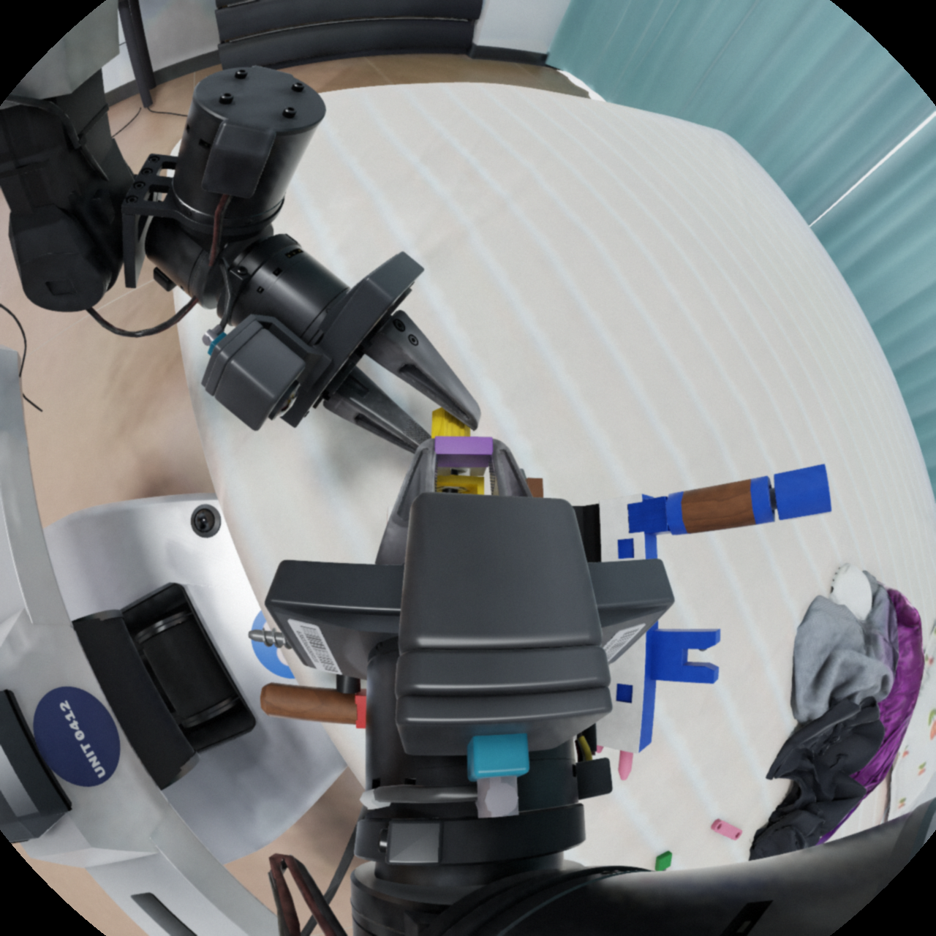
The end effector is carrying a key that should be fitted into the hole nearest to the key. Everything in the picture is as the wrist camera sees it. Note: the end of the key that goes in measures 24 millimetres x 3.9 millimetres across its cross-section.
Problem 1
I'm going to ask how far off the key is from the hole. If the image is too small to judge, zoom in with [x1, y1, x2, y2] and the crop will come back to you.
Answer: [420, 430, 520, 530]
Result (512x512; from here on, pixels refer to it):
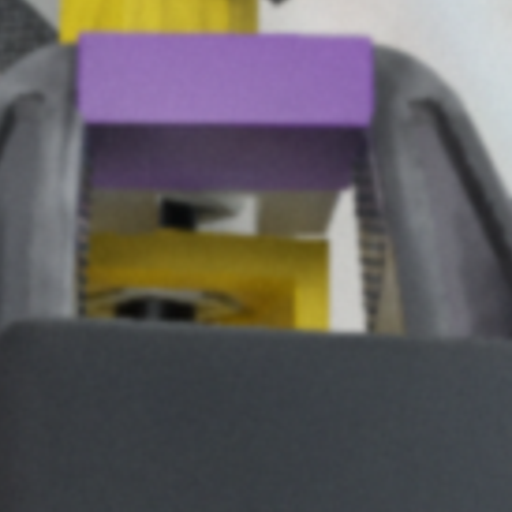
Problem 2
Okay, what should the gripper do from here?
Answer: Swing the key's tail end 9 degrees to the right and 3 degrees toward the bottom of the picture, pivoting on its leading end. Move the key 1 mm to the left and 7 mm toward the bottom of the picture. Then guide it straight in.
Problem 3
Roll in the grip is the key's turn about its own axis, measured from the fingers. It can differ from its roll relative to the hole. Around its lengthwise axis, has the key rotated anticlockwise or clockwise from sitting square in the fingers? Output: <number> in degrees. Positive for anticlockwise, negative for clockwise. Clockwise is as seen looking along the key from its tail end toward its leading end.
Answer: 1
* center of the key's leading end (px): [204, 224]
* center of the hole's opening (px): [179, 303]
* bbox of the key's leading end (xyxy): [91, 210, 316, 238]
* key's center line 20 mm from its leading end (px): [213, 163]
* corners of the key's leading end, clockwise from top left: [91, 210], [316, 212], [316, 238], [91, 236]
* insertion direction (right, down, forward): [-0.22, 0.24, 0.95]
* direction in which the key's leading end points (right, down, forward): [-0.06, 0.29, 0.95]
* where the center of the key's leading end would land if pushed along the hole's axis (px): [190, 240]
